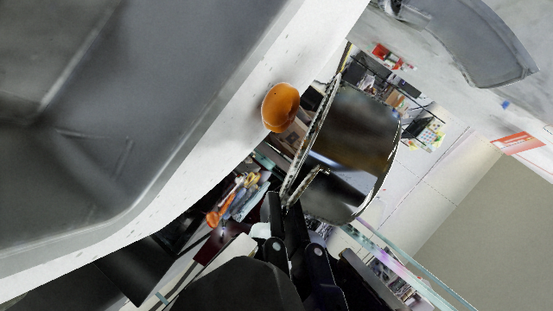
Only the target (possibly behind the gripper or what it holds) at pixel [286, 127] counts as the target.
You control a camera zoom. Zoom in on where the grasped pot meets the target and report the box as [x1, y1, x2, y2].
[210, 40, 390, 220]
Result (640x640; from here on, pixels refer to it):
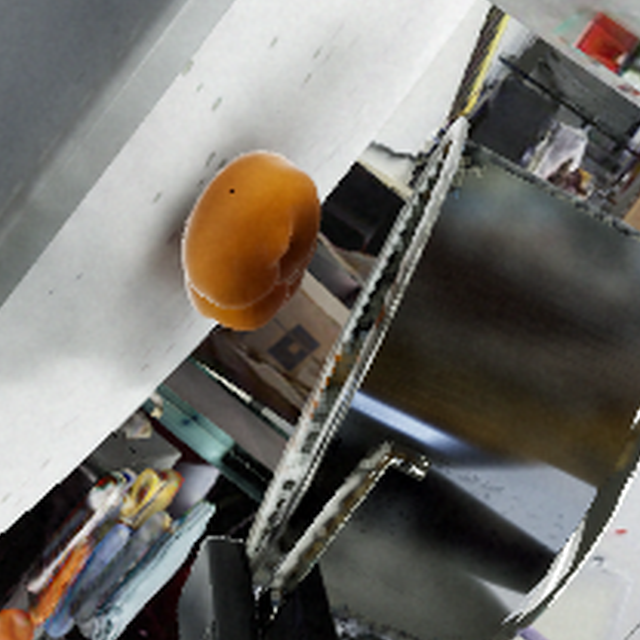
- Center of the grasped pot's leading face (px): [338, 359]
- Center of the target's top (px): [274, 310]
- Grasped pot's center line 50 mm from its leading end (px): [514, 441]
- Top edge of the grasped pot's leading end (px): [452, 122]
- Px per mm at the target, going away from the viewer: 0.7
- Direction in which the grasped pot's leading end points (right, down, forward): [-0.90, -0.43, 0.03]
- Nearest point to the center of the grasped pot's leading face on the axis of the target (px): [335, 358]
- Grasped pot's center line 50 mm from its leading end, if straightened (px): [494, 481]
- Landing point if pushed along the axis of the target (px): [278, 313]

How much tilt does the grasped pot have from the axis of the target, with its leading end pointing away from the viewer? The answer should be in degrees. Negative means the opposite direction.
-7

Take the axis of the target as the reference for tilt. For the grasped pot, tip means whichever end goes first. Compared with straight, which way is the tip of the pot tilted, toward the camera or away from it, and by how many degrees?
Toward the camera, 7°

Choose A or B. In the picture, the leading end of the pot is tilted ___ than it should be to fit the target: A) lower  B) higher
A

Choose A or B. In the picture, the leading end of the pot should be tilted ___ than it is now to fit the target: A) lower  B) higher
B

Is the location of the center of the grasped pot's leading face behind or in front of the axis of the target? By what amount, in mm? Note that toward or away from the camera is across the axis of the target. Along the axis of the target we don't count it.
Can't tell exactly from this view: probably between 4.0 mm in front and 16.0 mm behind. A closer look or another angle would help.
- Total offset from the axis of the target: 8.5 mm
